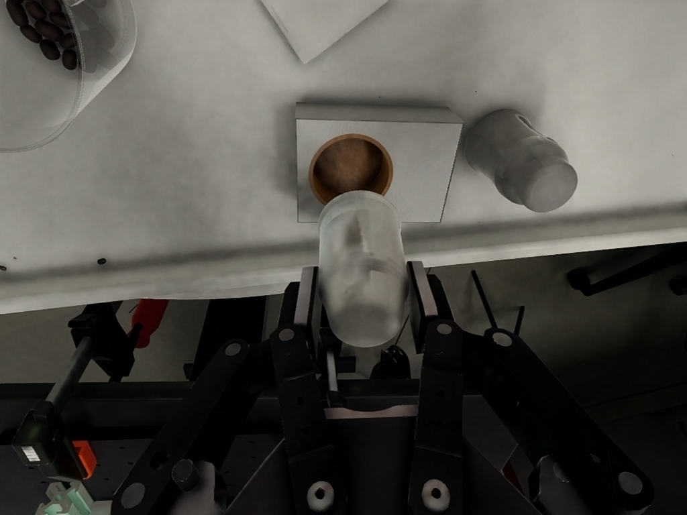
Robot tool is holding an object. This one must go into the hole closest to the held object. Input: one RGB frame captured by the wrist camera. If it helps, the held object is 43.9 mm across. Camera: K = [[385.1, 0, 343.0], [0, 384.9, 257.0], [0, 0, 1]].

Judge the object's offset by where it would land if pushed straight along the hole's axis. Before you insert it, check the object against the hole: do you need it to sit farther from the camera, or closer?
Closer

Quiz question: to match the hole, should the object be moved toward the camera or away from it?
Toward it

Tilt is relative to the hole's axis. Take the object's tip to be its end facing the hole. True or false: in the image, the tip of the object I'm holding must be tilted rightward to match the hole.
False

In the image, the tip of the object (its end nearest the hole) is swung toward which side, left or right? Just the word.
right

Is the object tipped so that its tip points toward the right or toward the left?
Its tip points toward the right.
